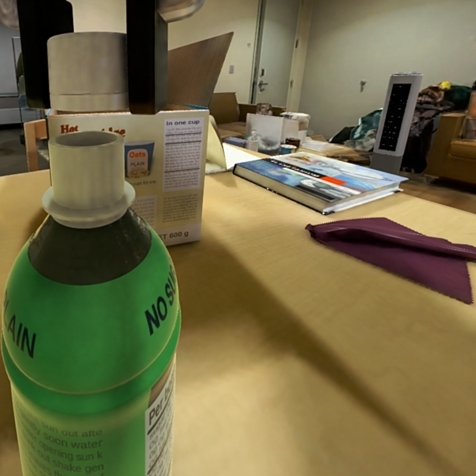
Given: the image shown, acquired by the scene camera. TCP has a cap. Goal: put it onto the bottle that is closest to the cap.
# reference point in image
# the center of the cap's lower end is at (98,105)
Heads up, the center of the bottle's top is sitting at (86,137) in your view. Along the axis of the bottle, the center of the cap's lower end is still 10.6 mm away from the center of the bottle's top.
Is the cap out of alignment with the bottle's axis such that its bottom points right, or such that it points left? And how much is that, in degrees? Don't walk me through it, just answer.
0°
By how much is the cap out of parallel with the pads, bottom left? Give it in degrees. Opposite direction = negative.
0
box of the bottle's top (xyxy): [48, 130, 124, 148]
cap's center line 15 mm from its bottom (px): (96,59)
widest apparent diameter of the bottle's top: 76 px
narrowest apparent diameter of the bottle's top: 17 px
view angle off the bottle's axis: 77°
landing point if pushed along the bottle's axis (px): (99,136)
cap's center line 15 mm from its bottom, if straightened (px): (96,59)
